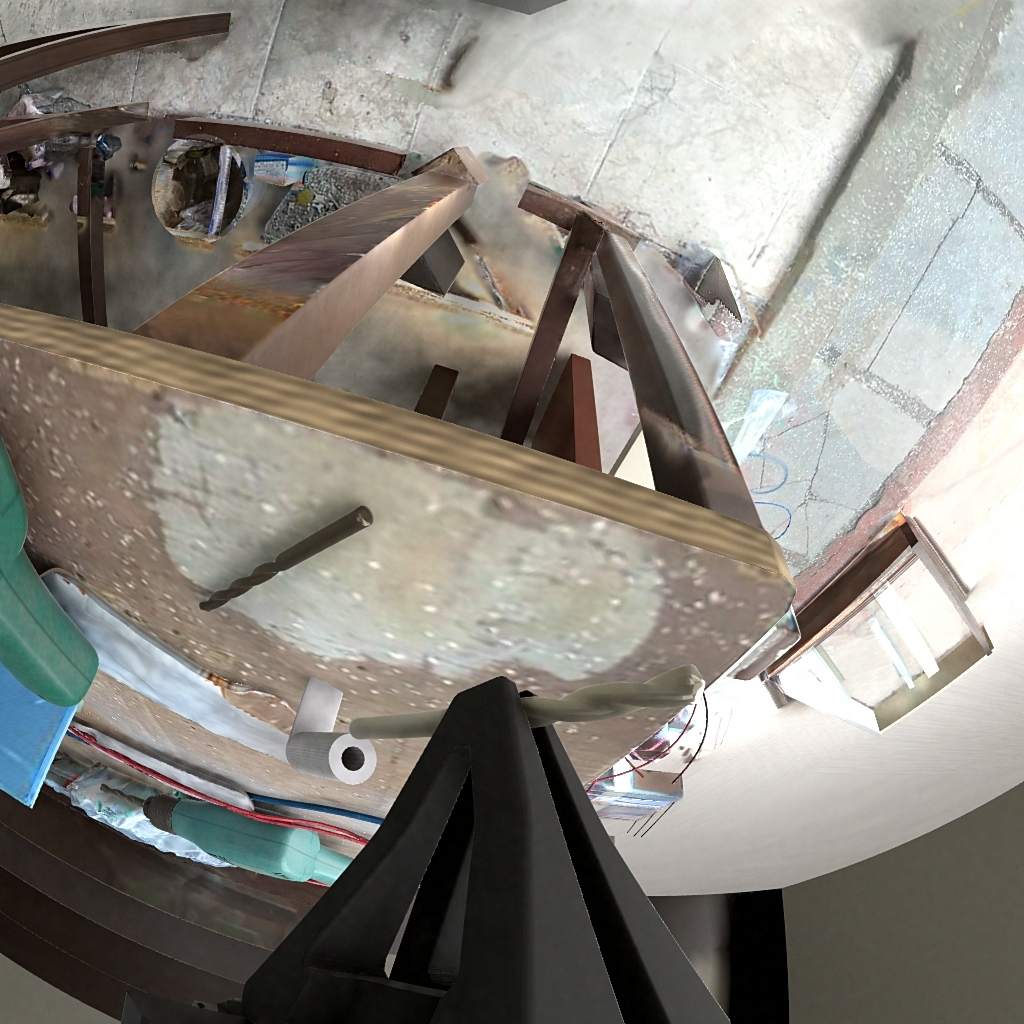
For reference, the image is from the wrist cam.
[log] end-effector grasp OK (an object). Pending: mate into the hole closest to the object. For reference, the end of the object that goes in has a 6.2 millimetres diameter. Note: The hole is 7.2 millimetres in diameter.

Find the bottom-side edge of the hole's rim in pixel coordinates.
x=353, y=771
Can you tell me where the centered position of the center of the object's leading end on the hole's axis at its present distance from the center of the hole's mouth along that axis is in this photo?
x=359, y=759
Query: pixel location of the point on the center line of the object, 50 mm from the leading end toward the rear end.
x=478, y=718
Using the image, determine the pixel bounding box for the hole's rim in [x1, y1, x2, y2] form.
[341, 746, 364, 771]
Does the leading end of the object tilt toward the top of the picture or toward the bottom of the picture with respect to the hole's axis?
down
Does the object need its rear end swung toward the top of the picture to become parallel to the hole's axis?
no
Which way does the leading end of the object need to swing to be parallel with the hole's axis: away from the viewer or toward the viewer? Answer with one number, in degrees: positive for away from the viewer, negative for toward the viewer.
5
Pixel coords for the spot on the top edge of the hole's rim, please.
x=353, y=746
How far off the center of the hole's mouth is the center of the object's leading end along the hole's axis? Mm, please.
4.6 mm
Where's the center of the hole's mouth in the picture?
x=353, y=758
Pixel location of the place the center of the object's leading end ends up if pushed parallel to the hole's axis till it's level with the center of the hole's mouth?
x=351, y=728
